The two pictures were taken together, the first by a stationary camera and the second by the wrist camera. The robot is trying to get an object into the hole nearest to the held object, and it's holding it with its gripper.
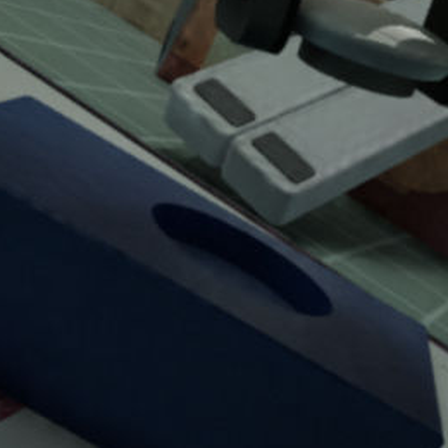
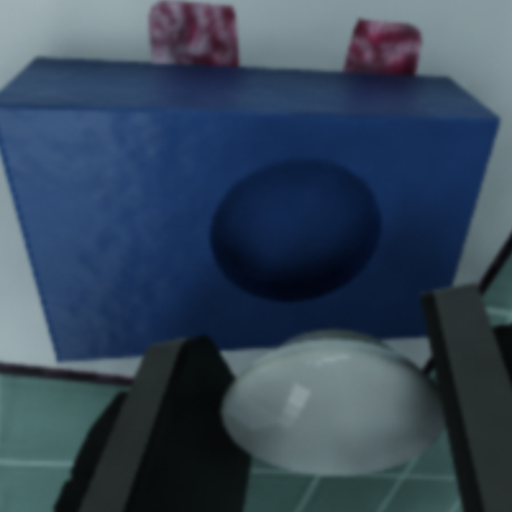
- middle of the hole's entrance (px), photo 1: (243,258)
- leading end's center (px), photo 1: (355,73)
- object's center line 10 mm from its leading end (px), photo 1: (377,12)
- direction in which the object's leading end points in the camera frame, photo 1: [-0.32, 0.87, 0.37]
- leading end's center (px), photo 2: (334,373)
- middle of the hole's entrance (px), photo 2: (298,236)
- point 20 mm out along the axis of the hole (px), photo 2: (314,303)
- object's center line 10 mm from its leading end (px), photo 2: (334,440)
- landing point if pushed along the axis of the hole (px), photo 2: (300,236)
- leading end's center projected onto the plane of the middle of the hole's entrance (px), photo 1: (246,259)

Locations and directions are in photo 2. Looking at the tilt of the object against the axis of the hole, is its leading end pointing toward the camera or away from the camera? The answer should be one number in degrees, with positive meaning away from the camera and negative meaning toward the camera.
-4

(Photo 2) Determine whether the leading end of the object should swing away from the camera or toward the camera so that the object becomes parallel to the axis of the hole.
away

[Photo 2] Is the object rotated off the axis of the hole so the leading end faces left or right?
right

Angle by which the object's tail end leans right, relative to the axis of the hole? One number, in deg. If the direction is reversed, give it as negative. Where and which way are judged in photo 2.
-12
